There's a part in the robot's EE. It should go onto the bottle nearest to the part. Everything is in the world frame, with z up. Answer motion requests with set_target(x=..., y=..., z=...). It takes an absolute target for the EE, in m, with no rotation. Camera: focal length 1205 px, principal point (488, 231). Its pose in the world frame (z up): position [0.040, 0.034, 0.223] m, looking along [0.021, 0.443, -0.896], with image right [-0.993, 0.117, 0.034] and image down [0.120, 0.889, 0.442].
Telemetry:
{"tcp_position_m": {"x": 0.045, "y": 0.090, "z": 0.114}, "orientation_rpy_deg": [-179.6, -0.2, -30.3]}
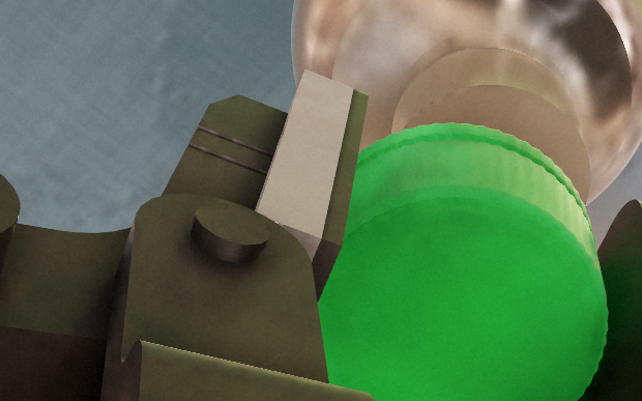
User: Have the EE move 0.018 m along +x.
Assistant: set_target(x=0.063, y=0.090, z=0.114)
